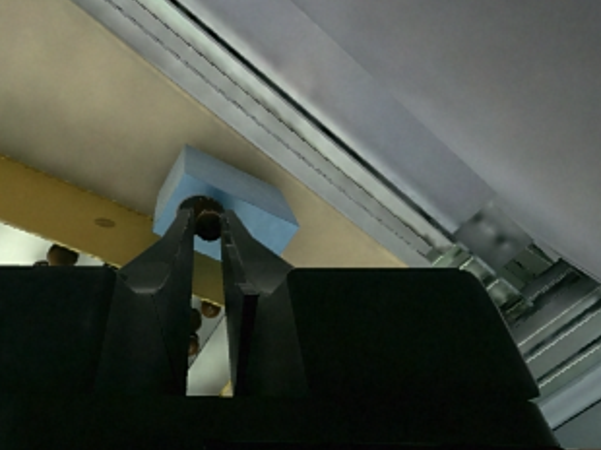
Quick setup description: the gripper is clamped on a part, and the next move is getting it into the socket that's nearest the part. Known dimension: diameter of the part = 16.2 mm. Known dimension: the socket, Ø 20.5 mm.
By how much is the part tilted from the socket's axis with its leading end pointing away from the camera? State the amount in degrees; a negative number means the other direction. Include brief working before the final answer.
Leading end at (207, 214)
20 mm back along its center line: (209, 224)
If it were straight, that would be at (209, 239)
The difference has a component of 13.5 px closer to the camera
At about 2.16 px/mm, that's 13.5 / 2.16 = 6.2 mm
Its back end leans asin(6.2 / 20) = 18° that way, so its leading end points farther from the camera
=> 18
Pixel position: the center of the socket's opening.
(198, 215)
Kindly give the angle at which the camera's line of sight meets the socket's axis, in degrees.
29 degrees
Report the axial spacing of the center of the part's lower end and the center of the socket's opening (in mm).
3.4 mm
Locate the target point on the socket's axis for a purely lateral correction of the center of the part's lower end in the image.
(198, 219)
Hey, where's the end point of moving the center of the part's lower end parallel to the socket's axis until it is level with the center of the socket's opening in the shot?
(206, 211)
